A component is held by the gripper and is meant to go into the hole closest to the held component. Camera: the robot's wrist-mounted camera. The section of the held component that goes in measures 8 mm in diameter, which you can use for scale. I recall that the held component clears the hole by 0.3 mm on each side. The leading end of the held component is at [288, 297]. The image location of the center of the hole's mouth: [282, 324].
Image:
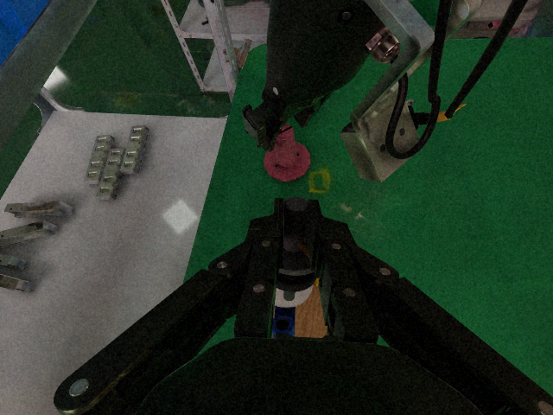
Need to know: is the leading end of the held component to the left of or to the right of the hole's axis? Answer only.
Right
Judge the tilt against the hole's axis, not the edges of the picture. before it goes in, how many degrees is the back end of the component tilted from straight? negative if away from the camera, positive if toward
-4°
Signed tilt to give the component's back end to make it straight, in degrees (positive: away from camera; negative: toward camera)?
-4°
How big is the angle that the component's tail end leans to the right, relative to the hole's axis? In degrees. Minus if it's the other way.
+6
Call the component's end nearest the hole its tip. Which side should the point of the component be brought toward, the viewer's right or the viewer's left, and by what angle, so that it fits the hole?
The viewer's right, 6°
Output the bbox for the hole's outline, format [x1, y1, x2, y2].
[276, 318, 287, 329]
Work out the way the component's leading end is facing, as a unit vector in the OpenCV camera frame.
[-0.03, 0.83, 0.55]
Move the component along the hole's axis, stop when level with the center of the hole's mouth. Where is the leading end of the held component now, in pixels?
[290, 323]
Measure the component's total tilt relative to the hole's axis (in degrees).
7
